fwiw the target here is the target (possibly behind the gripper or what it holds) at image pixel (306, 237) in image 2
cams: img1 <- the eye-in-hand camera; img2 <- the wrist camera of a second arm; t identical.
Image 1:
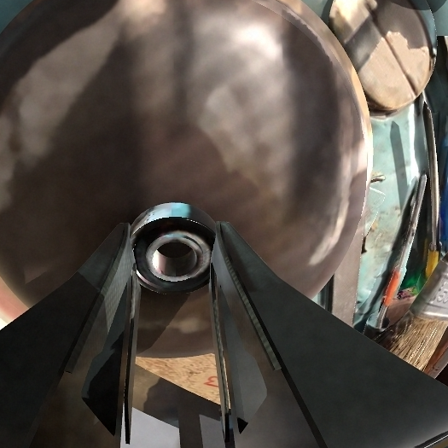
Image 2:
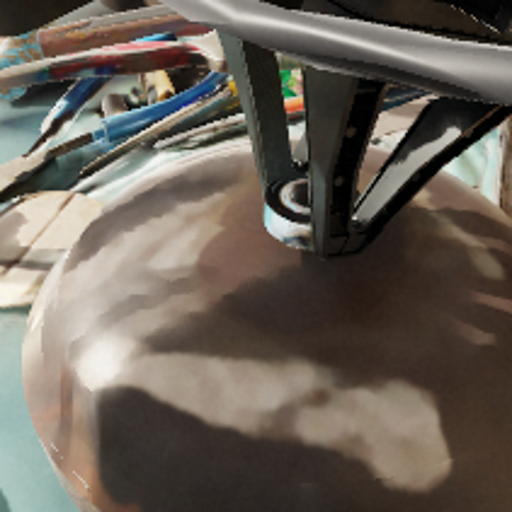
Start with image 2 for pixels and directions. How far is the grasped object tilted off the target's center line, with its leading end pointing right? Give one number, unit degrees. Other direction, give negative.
-4

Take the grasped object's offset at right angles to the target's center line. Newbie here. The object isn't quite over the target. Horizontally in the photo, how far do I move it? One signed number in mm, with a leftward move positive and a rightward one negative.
+1.3 mm

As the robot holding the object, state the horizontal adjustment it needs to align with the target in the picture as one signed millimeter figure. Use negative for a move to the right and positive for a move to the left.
+1.3 mm

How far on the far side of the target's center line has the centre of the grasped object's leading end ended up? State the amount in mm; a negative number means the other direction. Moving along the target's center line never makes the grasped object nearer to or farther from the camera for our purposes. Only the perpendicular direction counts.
0.2

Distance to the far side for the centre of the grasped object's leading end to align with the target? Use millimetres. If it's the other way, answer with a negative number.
-0.2

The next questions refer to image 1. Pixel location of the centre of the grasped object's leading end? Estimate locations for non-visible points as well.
(174, 242)

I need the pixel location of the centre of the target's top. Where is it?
(174, 228)

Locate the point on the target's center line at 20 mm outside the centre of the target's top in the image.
(178, 263)

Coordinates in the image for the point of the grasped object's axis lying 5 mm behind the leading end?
(174, 251)

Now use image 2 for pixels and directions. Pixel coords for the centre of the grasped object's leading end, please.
(311, 221)

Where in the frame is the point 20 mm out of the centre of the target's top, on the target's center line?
(307, 183)

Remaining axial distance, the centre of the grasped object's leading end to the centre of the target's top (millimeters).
6.4 mm

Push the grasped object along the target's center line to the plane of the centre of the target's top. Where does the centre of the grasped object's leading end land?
(311, 237)

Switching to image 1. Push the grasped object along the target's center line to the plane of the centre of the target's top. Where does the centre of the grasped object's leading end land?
(173, 232)
